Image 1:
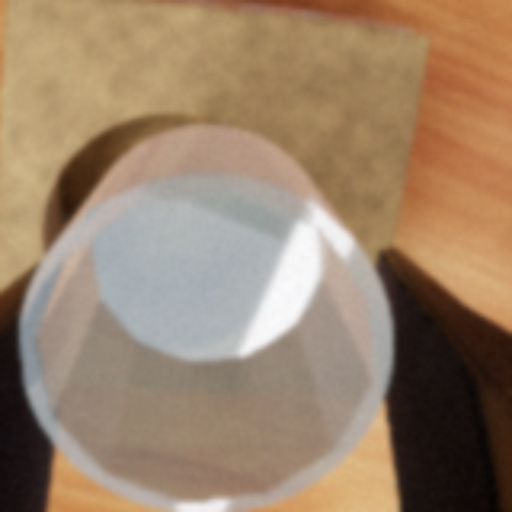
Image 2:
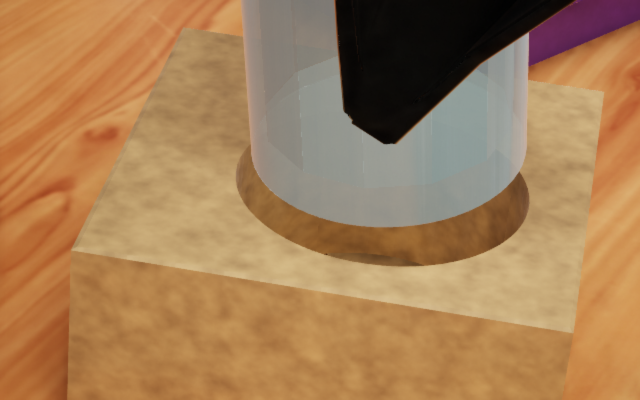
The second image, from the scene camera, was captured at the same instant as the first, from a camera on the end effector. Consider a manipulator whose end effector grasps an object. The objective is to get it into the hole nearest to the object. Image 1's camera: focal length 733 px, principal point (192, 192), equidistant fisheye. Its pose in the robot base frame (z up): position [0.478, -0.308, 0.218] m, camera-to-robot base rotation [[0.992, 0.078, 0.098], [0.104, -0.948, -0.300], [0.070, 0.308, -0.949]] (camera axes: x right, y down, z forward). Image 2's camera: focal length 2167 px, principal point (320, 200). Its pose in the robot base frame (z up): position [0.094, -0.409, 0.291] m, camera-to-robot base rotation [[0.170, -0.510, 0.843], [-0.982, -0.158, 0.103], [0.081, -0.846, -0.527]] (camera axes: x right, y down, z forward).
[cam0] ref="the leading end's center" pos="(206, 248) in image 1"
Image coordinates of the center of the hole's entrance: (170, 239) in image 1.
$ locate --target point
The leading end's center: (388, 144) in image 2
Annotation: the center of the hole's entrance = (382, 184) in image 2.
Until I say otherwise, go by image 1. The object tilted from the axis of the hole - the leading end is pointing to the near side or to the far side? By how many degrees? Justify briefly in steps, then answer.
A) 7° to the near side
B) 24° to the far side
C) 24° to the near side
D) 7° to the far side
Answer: If it were straight, the object would be seen about 23° from end-on
It's seen about 16° from end-on
Its back end leans 23 - 16 = 7° to the near side, so its leading end points to the far side
Answer: D
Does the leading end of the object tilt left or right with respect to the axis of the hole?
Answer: Right
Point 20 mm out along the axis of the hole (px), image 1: (174, 272)
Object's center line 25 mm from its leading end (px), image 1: (206, 280)
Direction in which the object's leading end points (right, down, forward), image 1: [0.02, -0.20, 0.98]
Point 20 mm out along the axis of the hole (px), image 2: (391, 103)
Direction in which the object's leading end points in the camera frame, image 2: [0.04, 0.80, 0.60]
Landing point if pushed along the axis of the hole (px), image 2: (386, 164)
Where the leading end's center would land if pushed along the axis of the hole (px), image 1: (204, 240)
